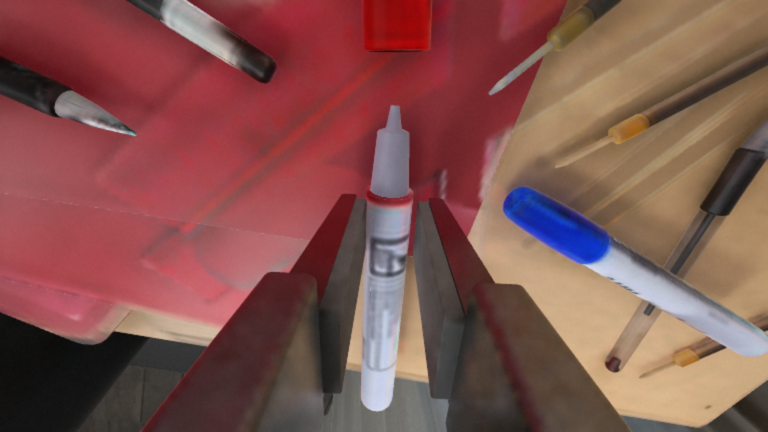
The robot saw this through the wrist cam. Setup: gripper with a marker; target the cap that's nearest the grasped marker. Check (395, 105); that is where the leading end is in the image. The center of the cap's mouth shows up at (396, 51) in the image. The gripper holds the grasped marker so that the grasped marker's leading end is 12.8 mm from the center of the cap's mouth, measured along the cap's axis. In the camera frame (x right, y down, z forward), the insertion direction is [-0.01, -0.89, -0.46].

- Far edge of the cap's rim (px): (396, 52)
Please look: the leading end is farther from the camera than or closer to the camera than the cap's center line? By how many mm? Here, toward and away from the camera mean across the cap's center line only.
Hard to tell from this view: probably between 8.0 mm closer and 22.0 mm farther. A closer look or another angle would help.
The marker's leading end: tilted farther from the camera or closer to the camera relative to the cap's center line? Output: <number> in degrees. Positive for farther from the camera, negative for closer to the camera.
2
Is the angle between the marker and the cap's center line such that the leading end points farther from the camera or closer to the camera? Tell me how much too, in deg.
Farther, 2°
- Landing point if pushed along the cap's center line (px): (395, 51)
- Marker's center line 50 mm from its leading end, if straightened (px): (393, 258)
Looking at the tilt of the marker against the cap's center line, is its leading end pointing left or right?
Right
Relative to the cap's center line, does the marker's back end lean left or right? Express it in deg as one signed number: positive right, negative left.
-4
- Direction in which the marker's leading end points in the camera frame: [0.06, -0.90, -0.43]
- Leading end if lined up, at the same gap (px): (395, 106)
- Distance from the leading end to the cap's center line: 1.9 mm
